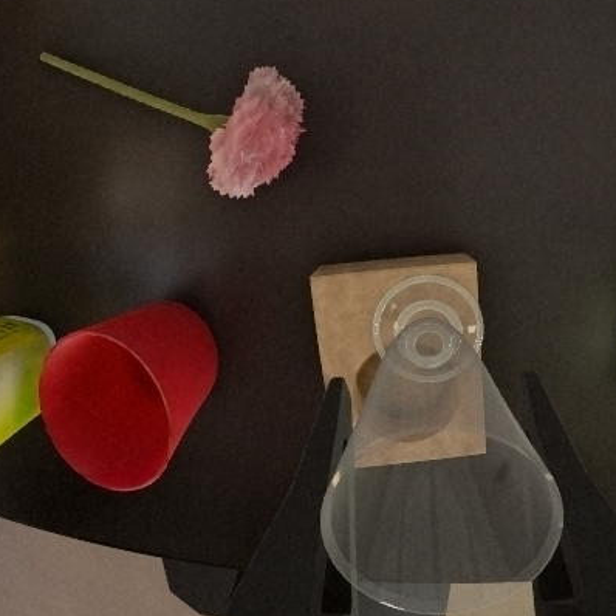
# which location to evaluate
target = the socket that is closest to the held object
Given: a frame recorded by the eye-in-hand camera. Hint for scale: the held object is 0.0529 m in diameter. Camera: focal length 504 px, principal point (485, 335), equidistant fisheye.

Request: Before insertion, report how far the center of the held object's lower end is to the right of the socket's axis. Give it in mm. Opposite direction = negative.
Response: 15.7
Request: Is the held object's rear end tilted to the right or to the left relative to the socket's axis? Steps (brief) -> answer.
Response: Leading end at (428, 329)
50 mm back along its center line: (431, 364)
If it were straight, that would be at (438, 364)
The difference has a component of 7.6 px to the left
At about 2.66 px/mm, that's 7.6 / 2.66 = 2.9 mm
Its rear end leans asin(2.9 / 50) = 3° that way, so its leading end points to the right
=> Left
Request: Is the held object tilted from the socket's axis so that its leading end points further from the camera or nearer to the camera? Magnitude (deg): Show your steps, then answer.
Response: If it were straight, the held object would be seen about 16° from end-on
It's seen about 15° from end-on
Its rear end leans 16 - 15 = 1° nearer to the camera, so its leading end points further from the camera
=> 1° further
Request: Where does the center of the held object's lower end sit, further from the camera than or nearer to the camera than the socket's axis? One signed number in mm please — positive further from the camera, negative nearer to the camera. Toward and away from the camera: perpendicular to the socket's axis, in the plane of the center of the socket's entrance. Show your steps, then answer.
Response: Leading end at (428, 329), socket at (406, 394)
Gap along the axis ≈ 1.8 mm
Pushed straight in, it lands at (427, 328)
Its miss has a component of 61.2 px nearer to the camera
Scale that way ≈ 1.96 px/mm
Offset = 61.2 / 1.96 = 31.2 mm
=> -31.2
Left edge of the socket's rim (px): (353, 404)
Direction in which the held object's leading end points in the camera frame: [-0.13, -0.28, 0.95]
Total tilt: 3°
